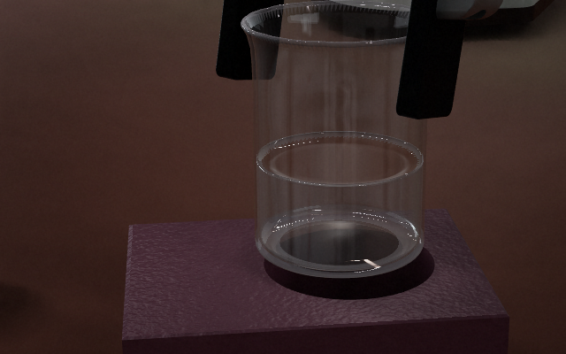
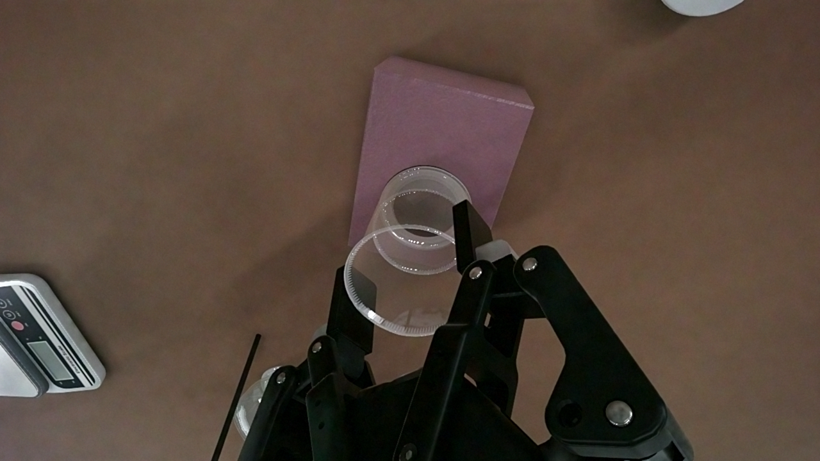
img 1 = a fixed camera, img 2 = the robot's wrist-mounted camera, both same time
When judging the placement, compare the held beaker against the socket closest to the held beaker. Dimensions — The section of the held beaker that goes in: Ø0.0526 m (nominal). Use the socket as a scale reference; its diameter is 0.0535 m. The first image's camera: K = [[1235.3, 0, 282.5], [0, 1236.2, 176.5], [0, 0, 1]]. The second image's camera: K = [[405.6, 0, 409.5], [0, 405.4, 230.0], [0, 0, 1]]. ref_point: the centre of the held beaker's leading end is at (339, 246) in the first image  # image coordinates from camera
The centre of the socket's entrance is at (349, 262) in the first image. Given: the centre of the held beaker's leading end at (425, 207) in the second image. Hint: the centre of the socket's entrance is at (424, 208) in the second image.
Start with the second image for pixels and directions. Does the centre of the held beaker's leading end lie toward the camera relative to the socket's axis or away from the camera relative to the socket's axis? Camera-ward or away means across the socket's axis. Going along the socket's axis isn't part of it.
toward
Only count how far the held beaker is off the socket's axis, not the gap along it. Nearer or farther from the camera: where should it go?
farther
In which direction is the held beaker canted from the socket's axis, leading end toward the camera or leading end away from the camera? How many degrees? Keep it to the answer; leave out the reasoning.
1 degree toward
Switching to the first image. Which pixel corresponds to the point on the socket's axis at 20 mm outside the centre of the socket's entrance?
(349, 202)
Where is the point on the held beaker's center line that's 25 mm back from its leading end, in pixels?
(339, 171)
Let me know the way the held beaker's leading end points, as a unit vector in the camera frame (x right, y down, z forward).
[0.01, 0.94, 0.33]
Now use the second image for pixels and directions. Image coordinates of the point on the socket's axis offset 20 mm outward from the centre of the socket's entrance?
(421, 224)
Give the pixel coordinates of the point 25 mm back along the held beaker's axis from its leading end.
(421, 229)
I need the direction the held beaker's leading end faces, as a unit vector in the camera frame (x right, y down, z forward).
[0.12, -0.51, 0.85]
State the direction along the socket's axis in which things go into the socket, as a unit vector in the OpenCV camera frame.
[0.13, -0.49, 0.86]
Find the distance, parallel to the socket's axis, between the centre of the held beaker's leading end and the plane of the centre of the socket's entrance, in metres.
0.0052 m
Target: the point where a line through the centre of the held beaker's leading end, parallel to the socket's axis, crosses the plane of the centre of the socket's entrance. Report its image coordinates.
(426, 203)
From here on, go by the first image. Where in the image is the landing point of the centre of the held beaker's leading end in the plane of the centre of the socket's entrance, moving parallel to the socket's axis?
(339, 262)
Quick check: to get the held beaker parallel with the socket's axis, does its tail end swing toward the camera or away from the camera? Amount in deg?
1 degree toward
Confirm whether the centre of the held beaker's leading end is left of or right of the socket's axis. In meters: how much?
0.0031 m left
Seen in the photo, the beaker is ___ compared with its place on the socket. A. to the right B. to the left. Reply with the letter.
B
